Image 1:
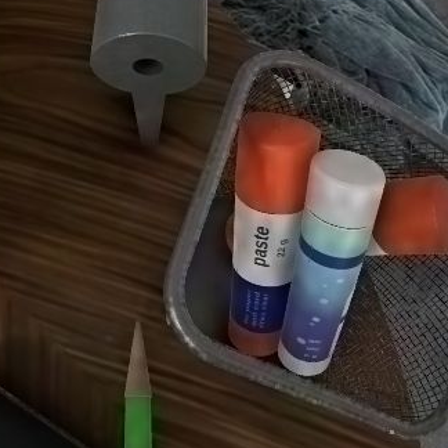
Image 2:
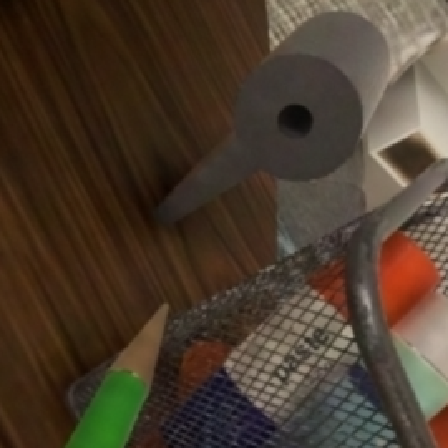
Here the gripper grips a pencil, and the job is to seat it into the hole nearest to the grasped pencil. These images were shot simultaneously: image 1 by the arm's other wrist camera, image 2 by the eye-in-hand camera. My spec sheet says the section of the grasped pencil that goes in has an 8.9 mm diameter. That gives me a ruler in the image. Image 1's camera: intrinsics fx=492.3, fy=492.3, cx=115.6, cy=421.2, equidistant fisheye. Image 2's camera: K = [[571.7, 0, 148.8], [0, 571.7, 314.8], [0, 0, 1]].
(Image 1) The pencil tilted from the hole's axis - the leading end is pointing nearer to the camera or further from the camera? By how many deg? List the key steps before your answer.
If it were straight, the pencil would be seen about 85° from end-on
It's seen about 78° from end-on
Its rear end leans 85 - 78 = 7° nearer to the camera, so its leading end points further from the camera
=> Further, 7°
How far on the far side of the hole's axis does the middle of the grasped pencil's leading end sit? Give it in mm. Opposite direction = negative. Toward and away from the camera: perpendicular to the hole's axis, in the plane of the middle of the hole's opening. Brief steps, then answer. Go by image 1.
Image 1: leading end at [138, 321], hole at [148, 67]
Image 2: leading end at [166, 305], hole at [294, 121]
Let g be the gap along the axis, d the offset away from image 1's camera, and s the offset to the right in image 1
s ≈ 2.6 mm
In image 1 it looks 80.8 mm out along the axis: 0.82 g + 0.57 d = 80.8
In image 2 it looks 44.4 mm out along the axis: 0.42 g + 0.85 d + 0.31 s = 44.4
Solving: g = 95.8 mm, d = 4.0 mm
=> +4.0
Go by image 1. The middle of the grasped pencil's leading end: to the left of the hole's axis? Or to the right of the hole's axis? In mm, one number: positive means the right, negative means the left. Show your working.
Leading end at [138, 321], hole at [148, 67]
Gap along the axis ≈ 95.7 mm
Pushed straight in, it lands at [154, 73]
Its miss has a component of 7.1 px to the right
Scale that way ≈ 2.75 px/mm
Offset = 7.1 / 2.75 = 2.6 mm
=> +2.6
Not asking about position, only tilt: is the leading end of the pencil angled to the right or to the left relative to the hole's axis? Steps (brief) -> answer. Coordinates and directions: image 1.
Leading end at [138, 321]
30 mm back along its center line: [138, 412]
If it were straight, that would be at [131, 411]
The difference has a component of 6.7 px to the right
At about 3.04 px/mm, that's 6.7 / 3.04 = 2.2 mm
Its rear end leans asin(2.2 / 30) = 4° that way, so its leading end points to the left
=> Left
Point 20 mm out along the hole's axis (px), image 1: [145, 111]
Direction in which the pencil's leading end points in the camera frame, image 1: [0.00, -1.00, 0.00]
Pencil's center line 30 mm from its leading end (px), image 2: [115, 406]
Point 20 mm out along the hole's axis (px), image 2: [276, 146]
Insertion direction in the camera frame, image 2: [0.44, -0.59, 0.67]
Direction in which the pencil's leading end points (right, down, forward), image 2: [0.32, -0.61, 0.73]
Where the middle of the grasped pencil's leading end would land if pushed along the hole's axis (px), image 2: [288, 135]
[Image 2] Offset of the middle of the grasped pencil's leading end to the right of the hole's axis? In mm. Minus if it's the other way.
-1.2
